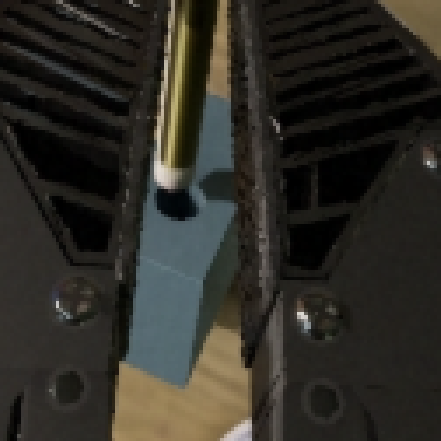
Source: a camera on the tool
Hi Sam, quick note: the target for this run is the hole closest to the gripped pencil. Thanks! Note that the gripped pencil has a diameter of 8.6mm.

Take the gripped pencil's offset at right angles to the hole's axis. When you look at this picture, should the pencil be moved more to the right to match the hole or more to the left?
right

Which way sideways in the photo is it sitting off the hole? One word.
left

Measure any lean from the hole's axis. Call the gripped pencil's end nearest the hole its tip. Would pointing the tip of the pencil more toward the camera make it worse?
Yes

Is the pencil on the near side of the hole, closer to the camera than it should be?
No
